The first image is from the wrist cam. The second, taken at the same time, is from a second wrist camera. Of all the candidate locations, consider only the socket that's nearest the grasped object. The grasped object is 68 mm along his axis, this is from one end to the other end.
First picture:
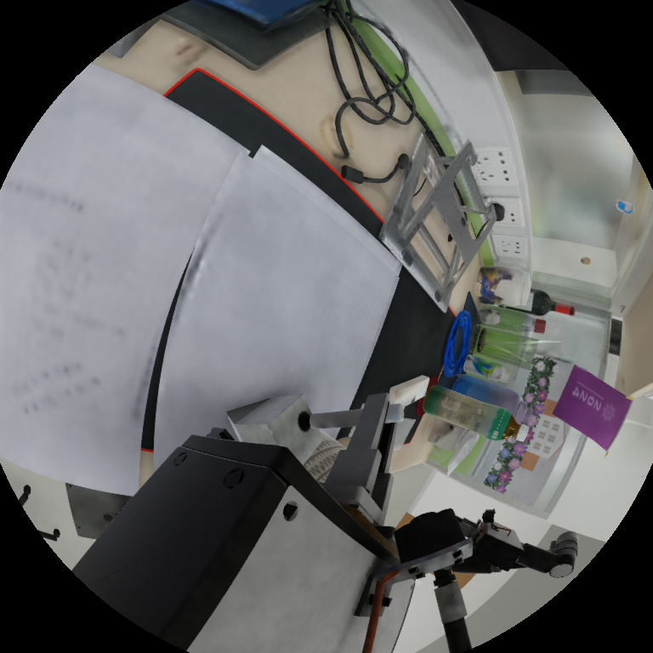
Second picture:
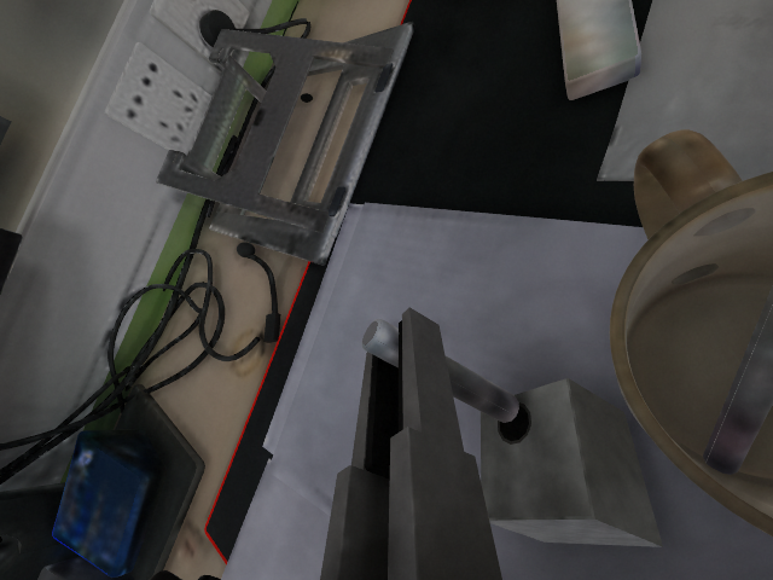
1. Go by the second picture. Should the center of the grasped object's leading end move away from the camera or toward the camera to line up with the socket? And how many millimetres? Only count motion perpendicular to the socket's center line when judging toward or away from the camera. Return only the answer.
away, 0.1 mm
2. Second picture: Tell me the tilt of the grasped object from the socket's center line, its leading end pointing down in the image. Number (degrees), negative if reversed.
+1
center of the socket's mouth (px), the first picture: [304, 421]
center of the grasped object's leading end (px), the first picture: [313, 421]
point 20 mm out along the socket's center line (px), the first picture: [326, 419]
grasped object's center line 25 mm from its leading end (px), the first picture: [342, 419]
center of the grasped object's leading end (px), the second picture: [508, 409]
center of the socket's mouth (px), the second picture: [513, 422]
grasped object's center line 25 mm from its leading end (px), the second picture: [462, 383]
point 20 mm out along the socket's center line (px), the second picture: [477, 404]
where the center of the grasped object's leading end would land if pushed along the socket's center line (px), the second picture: [517, 413]
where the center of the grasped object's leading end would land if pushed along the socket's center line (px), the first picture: [307, 421]
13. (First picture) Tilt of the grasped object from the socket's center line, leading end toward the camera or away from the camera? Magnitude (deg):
toward, 1°
